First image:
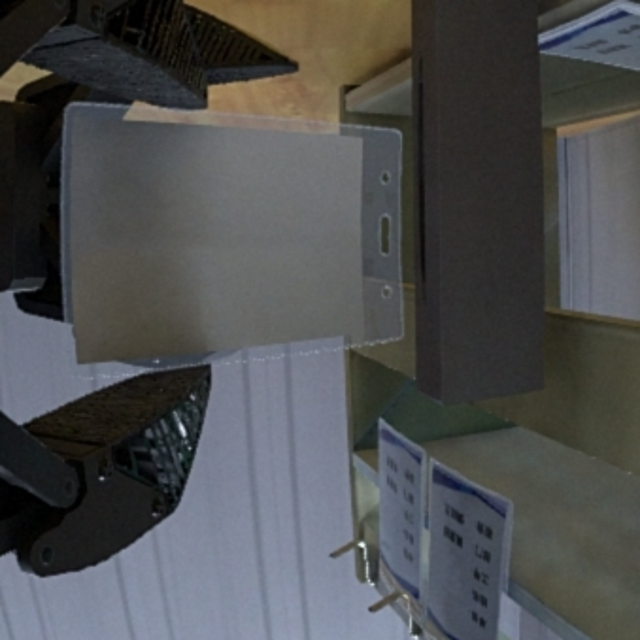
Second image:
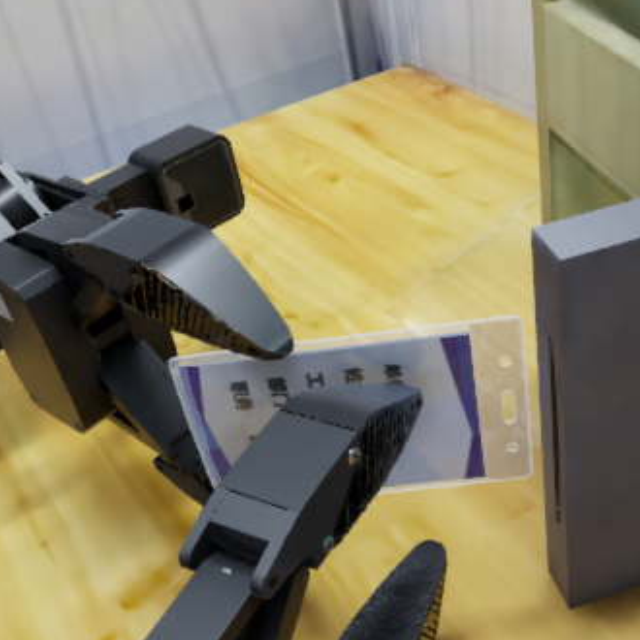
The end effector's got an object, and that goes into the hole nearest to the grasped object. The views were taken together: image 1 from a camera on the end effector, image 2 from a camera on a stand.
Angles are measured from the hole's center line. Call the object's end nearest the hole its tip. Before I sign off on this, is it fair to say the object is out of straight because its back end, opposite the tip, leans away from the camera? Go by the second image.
Yes

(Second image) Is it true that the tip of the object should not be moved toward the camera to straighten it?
Yes

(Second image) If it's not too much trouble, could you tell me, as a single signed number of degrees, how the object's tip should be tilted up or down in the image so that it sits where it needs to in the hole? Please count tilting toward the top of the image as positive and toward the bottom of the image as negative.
+10.8°

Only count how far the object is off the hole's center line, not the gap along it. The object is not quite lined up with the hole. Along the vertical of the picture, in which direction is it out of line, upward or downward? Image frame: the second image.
Upward

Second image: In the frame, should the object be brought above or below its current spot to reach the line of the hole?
Below

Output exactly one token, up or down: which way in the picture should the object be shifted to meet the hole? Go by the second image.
down

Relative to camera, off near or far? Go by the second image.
Near

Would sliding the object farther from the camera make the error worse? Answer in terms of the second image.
No

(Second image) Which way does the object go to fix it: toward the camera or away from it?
Away from the camera, 13 mm.
